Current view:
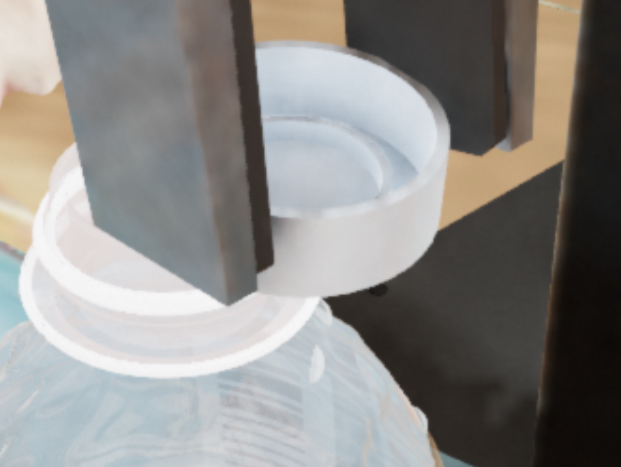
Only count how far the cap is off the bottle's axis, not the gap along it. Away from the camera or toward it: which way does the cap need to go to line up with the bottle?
away

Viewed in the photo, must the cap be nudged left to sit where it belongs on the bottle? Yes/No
Yes

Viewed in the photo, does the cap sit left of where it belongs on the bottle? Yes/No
No

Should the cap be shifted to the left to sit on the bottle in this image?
Yes

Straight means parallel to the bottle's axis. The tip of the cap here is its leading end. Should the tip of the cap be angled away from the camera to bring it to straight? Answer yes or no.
no

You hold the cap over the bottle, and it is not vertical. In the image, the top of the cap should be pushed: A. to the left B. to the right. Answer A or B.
A

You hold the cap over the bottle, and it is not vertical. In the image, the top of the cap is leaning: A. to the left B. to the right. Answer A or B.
B
